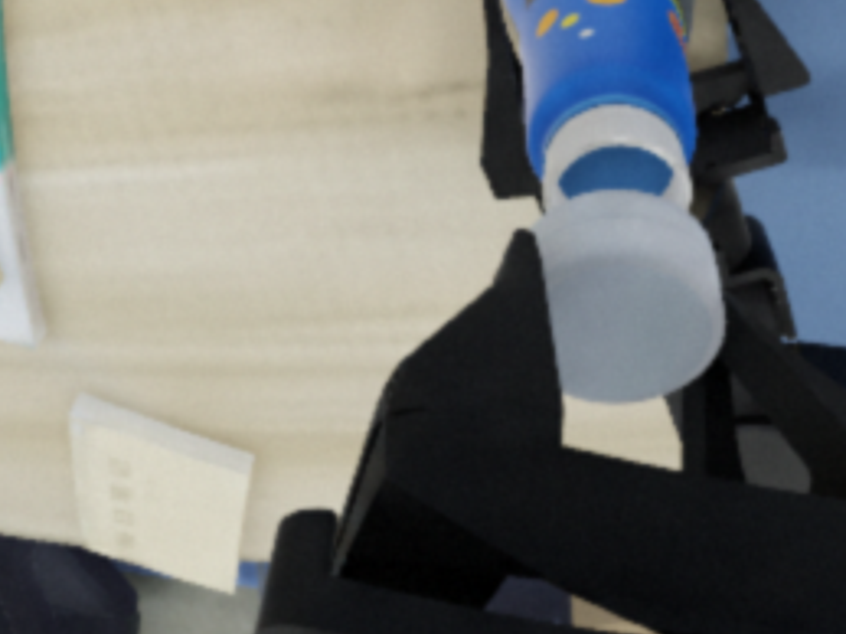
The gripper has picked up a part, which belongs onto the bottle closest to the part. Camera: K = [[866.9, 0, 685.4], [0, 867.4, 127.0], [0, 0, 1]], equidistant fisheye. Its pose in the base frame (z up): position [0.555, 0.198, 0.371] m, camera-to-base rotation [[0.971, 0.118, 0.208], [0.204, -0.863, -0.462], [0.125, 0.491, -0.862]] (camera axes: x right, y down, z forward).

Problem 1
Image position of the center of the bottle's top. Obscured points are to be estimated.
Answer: (618, 200)
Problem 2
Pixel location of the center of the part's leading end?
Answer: (615, 269)
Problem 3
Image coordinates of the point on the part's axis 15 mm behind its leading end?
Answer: (618, 319)
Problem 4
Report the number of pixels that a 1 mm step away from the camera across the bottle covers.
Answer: 3.5
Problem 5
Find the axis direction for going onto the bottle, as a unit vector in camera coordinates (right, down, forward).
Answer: [-0.13, -0.49, 0.86]
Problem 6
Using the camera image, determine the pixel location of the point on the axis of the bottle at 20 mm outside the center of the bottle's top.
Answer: (623, 252)
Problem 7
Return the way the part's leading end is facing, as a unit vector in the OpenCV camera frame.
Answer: [-0.11, -0.50, 0.86]
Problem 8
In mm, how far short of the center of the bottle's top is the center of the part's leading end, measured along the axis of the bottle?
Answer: 28.6 mm
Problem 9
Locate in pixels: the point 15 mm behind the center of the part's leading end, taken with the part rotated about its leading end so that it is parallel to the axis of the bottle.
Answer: (619, 318)
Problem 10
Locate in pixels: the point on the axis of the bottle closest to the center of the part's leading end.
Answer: (626, 277)
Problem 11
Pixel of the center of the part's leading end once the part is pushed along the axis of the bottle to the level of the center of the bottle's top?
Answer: (608, 193)
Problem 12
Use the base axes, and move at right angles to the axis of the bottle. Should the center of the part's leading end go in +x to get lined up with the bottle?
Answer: yes
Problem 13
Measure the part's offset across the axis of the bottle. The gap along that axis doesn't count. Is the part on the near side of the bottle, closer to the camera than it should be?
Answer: Yes
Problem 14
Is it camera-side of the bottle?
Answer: Yes.
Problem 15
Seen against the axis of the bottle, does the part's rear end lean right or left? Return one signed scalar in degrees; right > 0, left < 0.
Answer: -1
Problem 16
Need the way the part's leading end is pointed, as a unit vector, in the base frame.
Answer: [0.01, 0.01, -1.00]
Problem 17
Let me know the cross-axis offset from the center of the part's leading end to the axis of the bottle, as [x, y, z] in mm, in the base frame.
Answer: [2.7, -1.7, 0.0]
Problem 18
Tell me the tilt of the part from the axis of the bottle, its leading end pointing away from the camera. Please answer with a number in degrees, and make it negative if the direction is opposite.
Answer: -1
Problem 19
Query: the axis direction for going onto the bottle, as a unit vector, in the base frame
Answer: [0.00, 0.00, -1.00]
